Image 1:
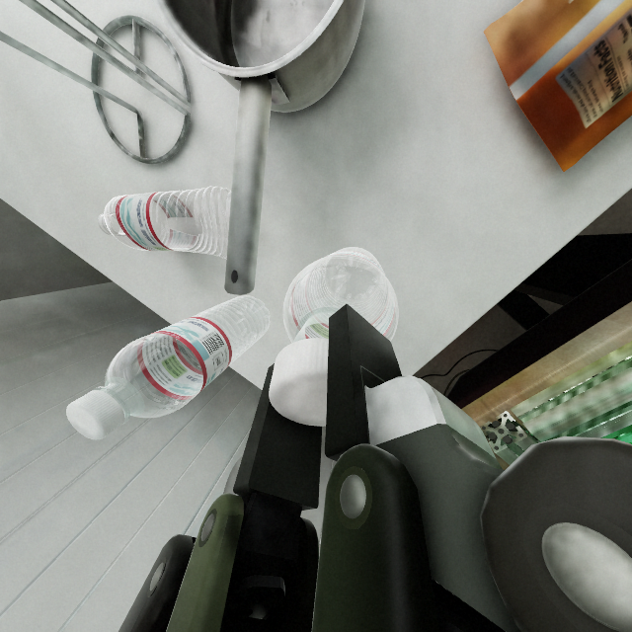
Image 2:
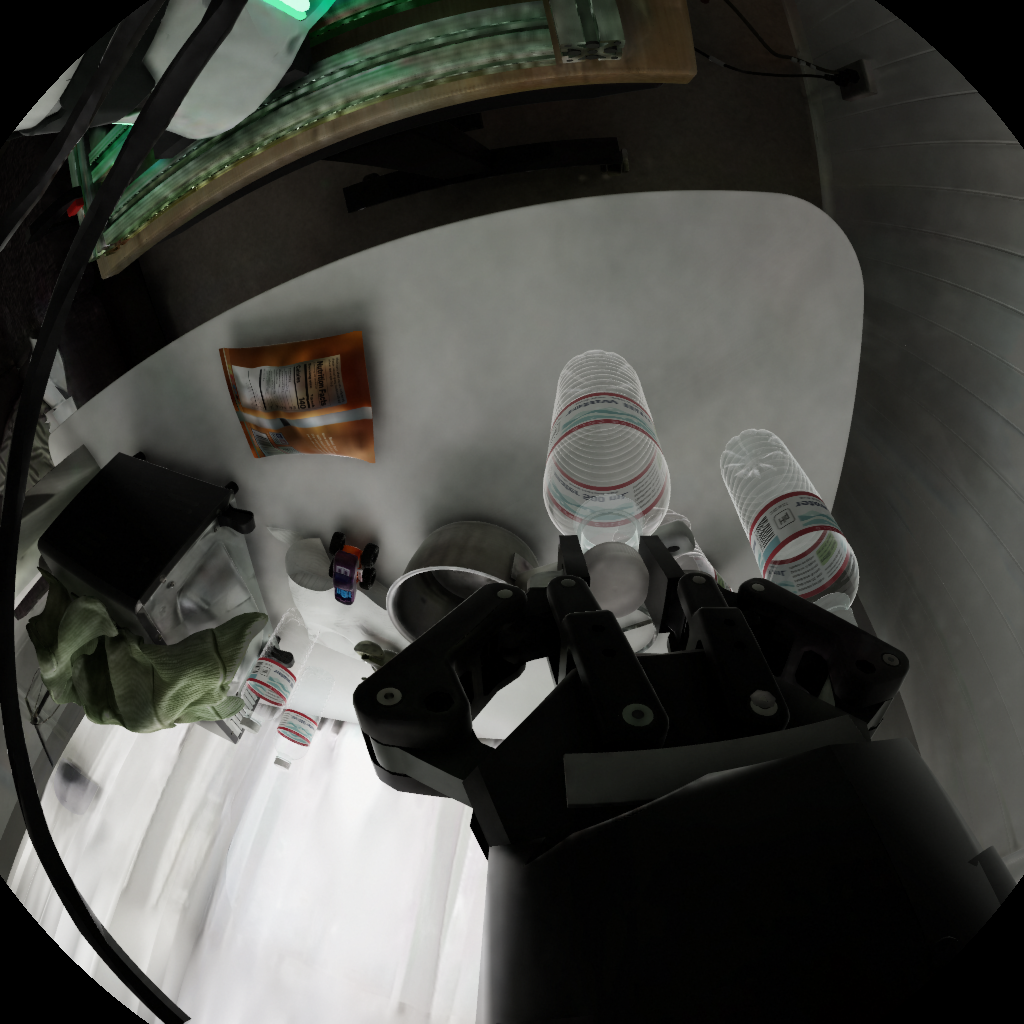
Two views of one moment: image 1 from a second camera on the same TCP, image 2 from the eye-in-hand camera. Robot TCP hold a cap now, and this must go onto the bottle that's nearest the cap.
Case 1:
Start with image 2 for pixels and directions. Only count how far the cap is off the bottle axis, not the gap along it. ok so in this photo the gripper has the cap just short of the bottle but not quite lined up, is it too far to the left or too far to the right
too far to the left
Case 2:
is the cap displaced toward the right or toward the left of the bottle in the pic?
toward the left
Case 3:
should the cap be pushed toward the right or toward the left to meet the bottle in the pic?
toward the right
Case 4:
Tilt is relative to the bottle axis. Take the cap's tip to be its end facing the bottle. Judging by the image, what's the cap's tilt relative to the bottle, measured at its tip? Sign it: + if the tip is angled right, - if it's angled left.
-9°
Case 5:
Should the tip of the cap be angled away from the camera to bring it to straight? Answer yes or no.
no
